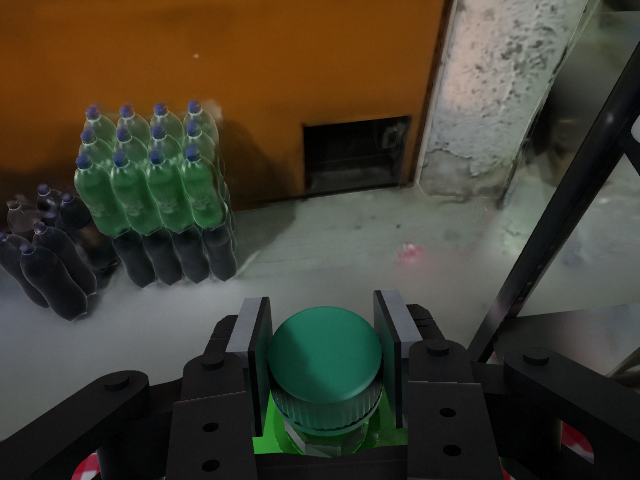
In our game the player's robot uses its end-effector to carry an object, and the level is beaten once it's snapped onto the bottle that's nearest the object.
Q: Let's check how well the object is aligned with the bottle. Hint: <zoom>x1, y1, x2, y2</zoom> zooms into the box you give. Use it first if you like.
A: <zoom>220, 260, 440, 480</zoom>
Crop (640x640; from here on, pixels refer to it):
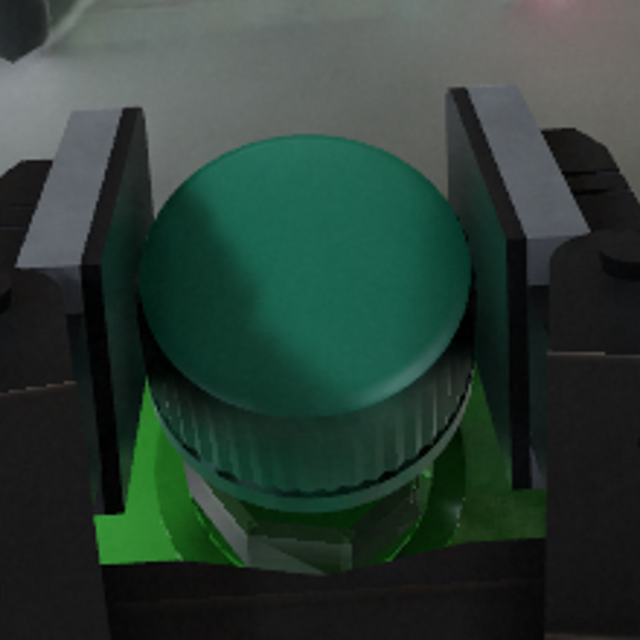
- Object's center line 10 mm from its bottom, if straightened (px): (310, 315)
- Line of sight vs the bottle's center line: 19.4°
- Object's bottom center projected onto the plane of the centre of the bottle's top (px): (309, 376)
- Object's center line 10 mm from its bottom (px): (306, 300)
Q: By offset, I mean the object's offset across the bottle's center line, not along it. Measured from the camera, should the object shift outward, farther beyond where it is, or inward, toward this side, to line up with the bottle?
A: Inward
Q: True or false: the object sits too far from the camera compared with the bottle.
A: True
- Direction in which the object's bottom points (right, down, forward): [0.04, 0.71, 0.70]
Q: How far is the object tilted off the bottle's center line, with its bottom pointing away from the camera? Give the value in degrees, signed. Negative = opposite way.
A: -8.8
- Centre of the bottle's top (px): (311, 412)
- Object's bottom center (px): (309, 356)
